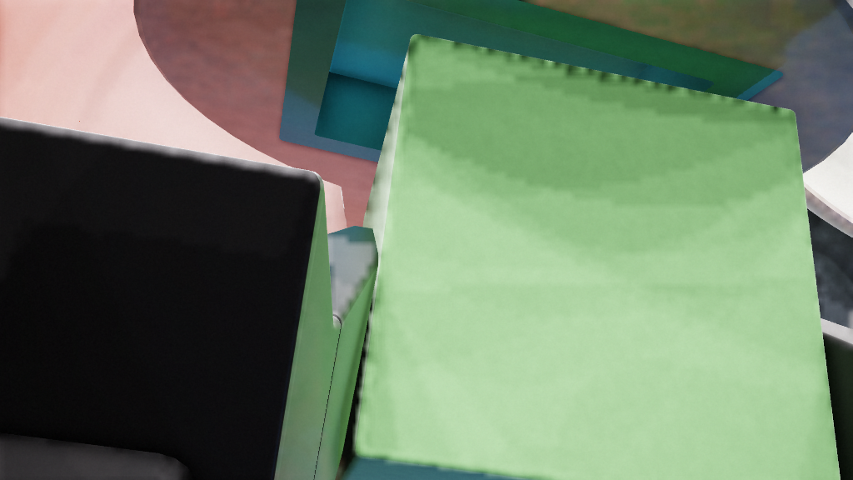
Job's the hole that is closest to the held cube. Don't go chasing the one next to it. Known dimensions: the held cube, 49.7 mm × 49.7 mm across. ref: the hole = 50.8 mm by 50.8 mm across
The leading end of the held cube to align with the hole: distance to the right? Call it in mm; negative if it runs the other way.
-10.7
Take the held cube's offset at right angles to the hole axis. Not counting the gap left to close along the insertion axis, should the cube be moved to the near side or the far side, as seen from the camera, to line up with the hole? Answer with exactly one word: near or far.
far
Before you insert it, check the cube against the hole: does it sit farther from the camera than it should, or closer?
Closer
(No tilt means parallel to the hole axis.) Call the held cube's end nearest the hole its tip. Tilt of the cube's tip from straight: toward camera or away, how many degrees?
Away, 9.1°
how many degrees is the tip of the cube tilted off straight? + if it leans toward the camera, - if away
-9.1°
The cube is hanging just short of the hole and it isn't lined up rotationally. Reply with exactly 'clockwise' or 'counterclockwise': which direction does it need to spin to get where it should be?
clockwise
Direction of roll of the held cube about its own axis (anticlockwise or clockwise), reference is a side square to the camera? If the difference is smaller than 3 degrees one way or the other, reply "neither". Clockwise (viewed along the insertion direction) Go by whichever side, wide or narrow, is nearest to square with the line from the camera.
clockwise
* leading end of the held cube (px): (546, 169)
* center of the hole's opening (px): (484, 112)
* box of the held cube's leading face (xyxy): [364, 29, 797, 260]
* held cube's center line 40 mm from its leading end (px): (536, 436)
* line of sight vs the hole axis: 64.2 degrees
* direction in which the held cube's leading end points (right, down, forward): [0.10, -0.90, 0.43]
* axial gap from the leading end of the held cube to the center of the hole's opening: 10.1 mm
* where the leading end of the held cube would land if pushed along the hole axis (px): (553, 108)
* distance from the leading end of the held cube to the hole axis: 11.5 mm
